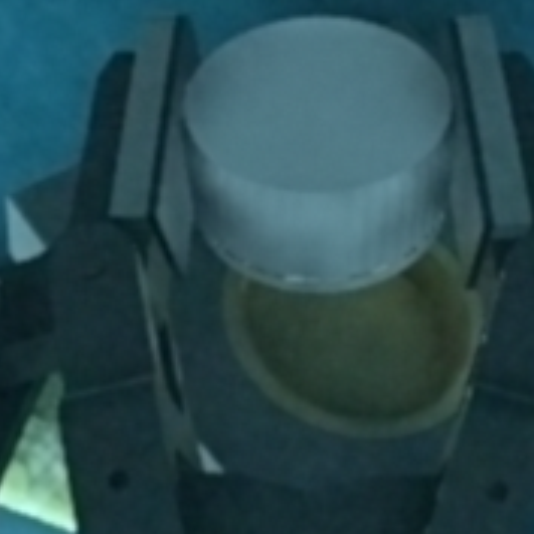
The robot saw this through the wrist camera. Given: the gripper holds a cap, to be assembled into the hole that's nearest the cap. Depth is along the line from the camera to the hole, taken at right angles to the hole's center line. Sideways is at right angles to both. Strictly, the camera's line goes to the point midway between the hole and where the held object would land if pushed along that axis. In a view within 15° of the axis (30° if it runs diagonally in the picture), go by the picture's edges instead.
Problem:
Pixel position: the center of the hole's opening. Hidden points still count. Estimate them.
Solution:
(359, 311)
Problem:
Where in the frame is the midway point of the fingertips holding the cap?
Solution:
(320, 71)
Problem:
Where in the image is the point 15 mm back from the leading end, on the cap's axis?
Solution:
(318, 125)
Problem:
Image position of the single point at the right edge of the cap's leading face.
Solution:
(442, 223)
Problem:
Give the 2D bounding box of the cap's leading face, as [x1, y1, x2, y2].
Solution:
[195, 109, 446, 294]
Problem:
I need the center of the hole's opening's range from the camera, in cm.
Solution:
17.7 cm
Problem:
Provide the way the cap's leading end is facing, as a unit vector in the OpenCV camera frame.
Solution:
[0.04, 0.66, 0.75]
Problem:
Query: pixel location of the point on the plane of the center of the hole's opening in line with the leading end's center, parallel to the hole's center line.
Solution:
(279, 303)
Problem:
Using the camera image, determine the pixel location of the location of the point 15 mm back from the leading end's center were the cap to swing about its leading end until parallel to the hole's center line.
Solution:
(343, 130)
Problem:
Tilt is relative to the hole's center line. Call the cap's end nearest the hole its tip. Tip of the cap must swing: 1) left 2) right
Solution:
1
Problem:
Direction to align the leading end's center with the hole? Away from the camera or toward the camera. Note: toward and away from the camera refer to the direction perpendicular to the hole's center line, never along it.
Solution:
Away
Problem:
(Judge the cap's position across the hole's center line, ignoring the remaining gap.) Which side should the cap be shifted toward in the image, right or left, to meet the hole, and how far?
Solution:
Right, 14.8 mm
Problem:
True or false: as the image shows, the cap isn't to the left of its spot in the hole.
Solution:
False
